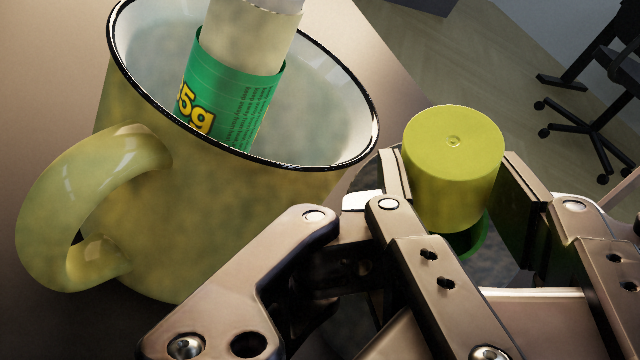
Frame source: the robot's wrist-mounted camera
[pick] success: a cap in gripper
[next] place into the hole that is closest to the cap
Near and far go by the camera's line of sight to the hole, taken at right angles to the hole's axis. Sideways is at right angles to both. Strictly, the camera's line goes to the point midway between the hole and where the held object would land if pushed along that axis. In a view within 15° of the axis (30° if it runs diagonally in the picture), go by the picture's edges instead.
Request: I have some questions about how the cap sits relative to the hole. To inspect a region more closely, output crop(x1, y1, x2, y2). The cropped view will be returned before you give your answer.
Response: crop(370, 110, 540, 280)
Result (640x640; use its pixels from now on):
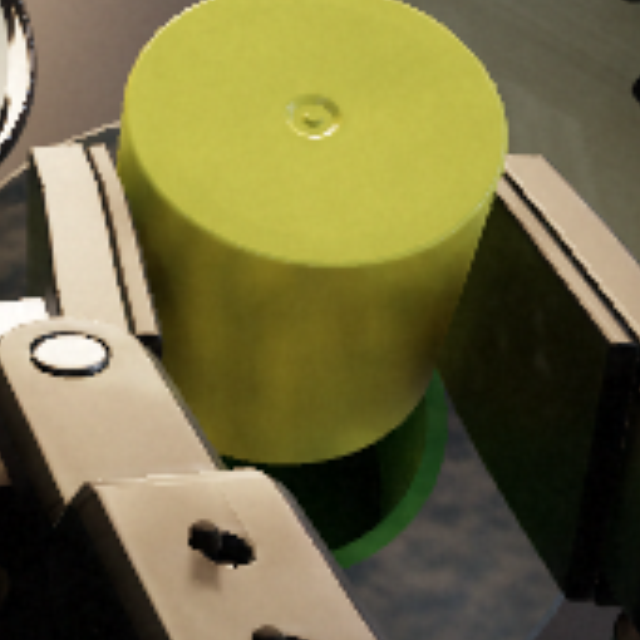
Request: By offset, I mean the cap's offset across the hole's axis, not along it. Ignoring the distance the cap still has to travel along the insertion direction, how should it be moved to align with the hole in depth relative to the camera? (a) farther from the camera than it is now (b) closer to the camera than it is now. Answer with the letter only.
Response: b
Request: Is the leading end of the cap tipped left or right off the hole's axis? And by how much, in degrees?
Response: 6° right
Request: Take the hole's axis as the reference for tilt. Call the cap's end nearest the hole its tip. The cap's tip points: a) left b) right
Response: b
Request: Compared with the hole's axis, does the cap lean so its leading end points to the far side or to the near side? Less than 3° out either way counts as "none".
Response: near side
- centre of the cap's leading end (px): (267, 321)
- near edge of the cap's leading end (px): (210, 452)
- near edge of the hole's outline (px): (185, 545)
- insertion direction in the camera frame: [0.01, 0.49, 0.87]
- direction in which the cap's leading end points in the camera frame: [0.06, 0.58, 0.81]
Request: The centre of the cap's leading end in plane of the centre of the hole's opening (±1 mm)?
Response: no
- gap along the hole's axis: 11 mm
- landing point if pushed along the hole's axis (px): (245, 373)
